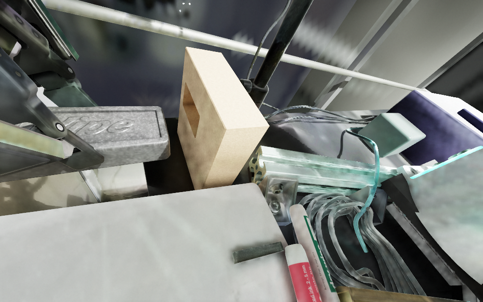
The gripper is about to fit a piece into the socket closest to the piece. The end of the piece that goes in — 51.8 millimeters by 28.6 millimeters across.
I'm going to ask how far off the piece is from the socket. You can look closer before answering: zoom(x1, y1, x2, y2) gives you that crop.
zoom(50, 40, 240, 230)
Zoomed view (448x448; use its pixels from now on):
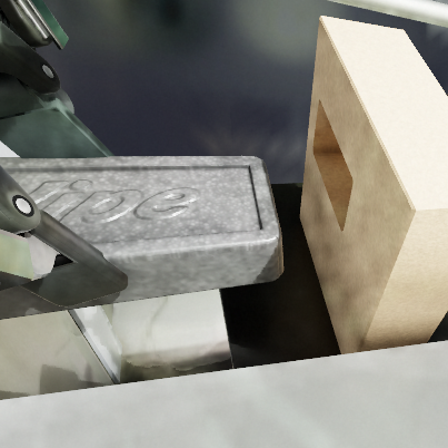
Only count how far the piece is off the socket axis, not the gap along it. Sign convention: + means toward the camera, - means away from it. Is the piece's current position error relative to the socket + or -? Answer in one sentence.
The error is -.
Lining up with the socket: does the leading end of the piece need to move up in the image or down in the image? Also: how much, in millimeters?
up, 21 mm
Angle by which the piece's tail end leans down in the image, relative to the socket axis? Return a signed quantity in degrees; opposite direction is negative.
0
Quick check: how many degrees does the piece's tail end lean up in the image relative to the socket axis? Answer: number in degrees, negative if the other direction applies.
0
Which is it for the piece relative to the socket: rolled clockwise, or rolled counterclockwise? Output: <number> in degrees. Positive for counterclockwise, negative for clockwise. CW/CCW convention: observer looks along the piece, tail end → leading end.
0
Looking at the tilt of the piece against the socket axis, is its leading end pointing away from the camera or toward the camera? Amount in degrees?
toward, 2°
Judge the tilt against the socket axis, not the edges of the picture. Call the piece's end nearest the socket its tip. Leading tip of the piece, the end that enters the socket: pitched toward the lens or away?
Toward the lens
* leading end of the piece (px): [276, 217]
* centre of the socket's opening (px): [330, 164]
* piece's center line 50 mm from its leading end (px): [136, 227]
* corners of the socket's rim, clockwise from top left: [318, 96], [354, 182], [342, 234], [312, 151]
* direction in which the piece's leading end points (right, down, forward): [0.87, -0.13, 0.47]
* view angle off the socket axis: 75°
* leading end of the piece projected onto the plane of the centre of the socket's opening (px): [323, 213]
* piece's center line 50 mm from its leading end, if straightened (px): [135, 226]
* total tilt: 2°
